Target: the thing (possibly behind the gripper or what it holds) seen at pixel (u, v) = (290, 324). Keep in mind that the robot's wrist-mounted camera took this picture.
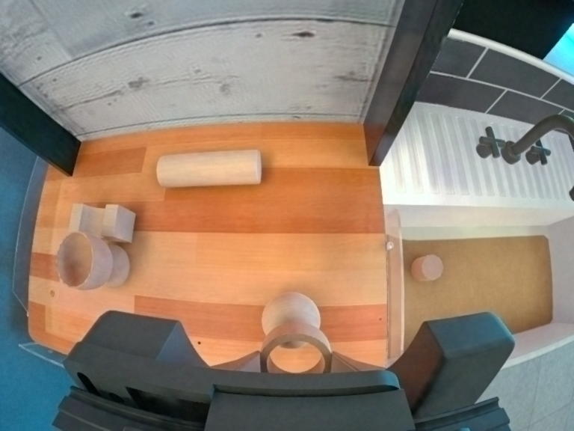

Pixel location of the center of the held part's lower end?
(295, 351)
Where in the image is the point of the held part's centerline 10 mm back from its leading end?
(295, 360)
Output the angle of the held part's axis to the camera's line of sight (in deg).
31
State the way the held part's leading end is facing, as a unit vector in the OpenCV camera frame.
[0.03, -0.05, 1.00]
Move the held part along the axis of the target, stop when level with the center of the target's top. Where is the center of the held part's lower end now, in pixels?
(295, 348)
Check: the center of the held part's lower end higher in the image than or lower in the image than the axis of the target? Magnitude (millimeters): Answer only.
16.1 mm lower
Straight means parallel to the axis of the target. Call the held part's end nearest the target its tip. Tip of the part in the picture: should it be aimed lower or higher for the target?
lower
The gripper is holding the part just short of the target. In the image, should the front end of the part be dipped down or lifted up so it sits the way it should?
down
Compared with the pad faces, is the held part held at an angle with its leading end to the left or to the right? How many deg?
0 degrees
